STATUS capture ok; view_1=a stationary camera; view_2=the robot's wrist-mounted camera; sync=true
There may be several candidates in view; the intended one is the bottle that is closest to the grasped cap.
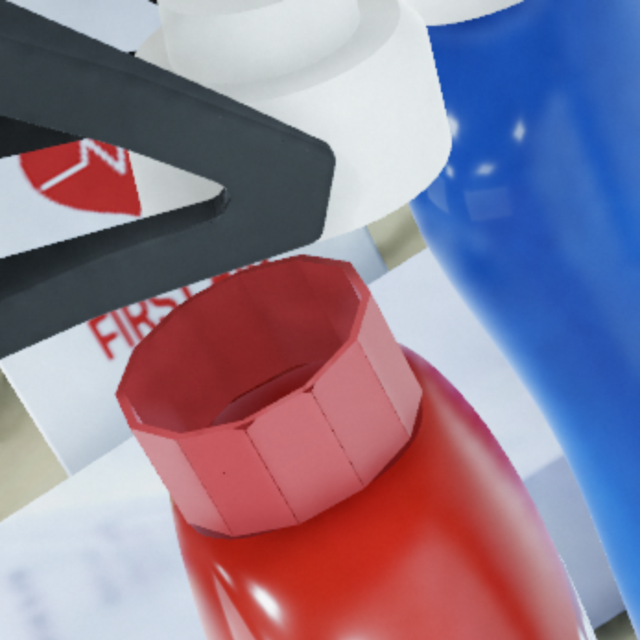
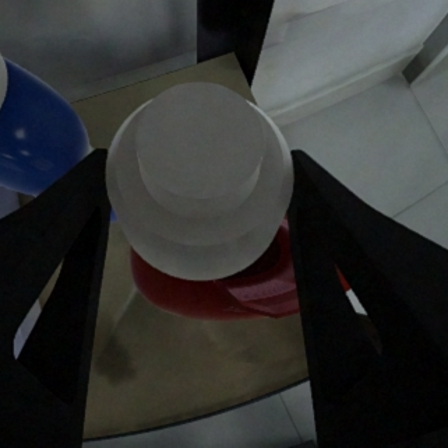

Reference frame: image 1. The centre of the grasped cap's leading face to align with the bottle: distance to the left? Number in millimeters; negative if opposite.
19.2

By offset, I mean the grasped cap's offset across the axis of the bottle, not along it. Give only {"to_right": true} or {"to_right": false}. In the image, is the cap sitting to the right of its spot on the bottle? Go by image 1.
{"to_right": true}

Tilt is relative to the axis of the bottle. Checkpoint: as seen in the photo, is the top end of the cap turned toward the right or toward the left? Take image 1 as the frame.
right

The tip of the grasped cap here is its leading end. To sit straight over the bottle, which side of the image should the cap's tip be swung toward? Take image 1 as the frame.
Right

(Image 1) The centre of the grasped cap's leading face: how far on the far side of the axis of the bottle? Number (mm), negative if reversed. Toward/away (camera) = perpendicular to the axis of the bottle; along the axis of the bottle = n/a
20.0

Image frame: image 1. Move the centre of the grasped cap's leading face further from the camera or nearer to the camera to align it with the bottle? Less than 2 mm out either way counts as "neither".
Nearer
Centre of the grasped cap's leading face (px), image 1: [294, 170]
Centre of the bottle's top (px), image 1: [240, 343]
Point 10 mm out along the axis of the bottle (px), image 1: [211, 291]
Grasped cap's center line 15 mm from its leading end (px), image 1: [274, 82]
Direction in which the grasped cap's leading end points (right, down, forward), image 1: [0.25, 0.80, 0.55]
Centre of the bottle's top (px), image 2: [279, 250]
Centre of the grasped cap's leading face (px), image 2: [199, 195]
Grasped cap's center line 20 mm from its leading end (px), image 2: [199, 164]
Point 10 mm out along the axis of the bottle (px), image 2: [286, 249]
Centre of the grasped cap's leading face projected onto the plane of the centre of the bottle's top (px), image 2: [199, 200]
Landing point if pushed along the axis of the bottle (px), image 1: [322, 222]
